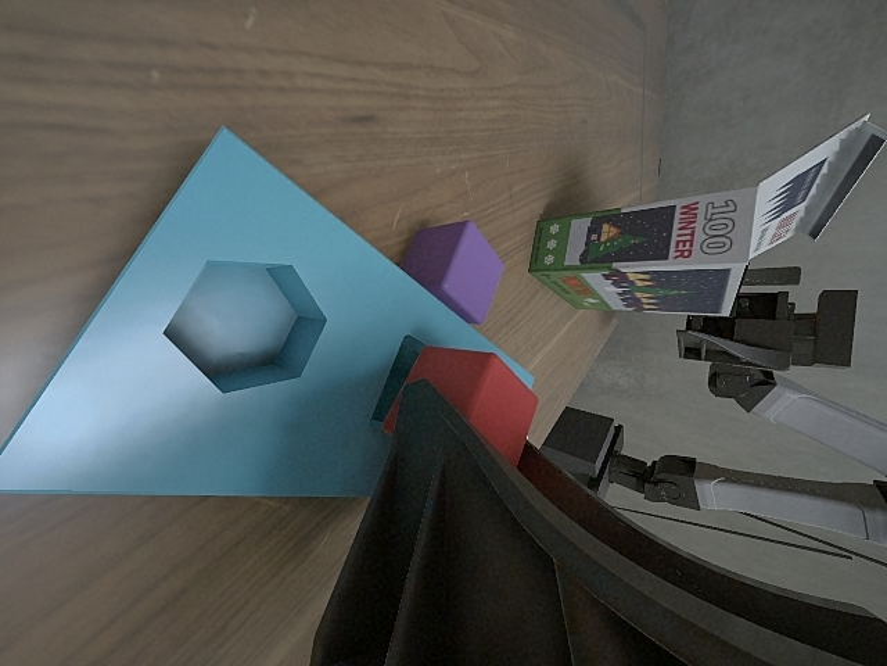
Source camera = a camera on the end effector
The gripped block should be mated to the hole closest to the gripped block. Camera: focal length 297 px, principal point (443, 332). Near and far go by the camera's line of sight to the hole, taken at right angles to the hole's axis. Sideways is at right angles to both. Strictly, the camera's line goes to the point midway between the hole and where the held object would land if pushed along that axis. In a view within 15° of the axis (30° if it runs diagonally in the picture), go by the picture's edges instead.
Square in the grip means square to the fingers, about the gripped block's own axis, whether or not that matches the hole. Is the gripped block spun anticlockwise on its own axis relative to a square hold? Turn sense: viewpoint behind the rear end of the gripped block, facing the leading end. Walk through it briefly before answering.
Across its leading end, its midline runs from (410, 444) to (448, 365)
Square in the fingers, that would run from (415, 446) to (444, 362)
So it's rolled about 9° clockwise
So: no
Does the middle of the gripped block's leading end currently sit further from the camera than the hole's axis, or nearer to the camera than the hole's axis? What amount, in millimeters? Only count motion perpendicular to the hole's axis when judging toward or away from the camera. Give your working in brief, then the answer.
Leading end at (430, 402), hole at (419, 391)
Gap along the axis ≈ 4.5 mm
Pushed straight in, it lands at (424, 400)
Its miss has a component of 7.9 px further from the camera
Scale that way ≈ 1.42 px/mm
Offset = 7.9 / 1.42 = 5.6 mm
So: 5.6 mm further
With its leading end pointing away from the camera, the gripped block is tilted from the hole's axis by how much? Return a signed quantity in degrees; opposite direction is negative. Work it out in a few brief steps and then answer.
Leading end at (430, 402)
30 mm back along its center line: (480, 418)
If it were straight, that would be at (483, 421)
The difference has a component of 3.7 px nearer to the camera
At about 1.3 px/mm, that's 3.7 / 1.3 = 2.8 mm
Its rear end leans asin(2.8 / 30) = 5° that way, so its leading end points further from the camera
So: 5
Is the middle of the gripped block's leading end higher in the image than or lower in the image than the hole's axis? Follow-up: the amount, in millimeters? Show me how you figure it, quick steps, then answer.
Leading end at (430, 402), hole at (419, 391)
Gap along the axis ≈ 4.5 mm
Pushed straight in, it lands at (424, 400)
Its miss has a component of 7.2 px toward the bottom of the picture
Scale that way ≈ 2.14 px/mm
Offset = 7.2 / 2.14 = 3.4 mm
So: 3.4 mm lower
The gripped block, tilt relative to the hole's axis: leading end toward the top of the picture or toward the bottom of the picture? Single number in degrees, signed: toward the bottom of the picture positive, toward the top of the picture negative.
1
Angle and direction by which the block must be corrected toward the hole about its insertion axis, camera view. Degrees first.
9° counterclockwise
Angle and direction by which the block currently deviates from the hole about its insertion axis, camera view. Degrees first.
9° clockwise
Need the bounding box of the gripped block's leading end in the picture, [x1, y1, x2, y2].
[378, 343, 470, 458]
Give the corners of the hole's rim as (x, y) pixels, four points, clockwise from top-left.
(405, 332), (457, 363), (430, 441), (367, 427)
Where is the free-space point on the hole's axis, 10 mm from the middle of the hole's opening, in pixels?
(434, 396)
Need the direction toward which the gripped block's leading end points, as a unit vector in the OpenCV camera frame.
[-0.69, -0.04, 0.72]
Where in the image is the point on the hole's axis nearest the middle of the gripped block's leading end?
(425, 393)
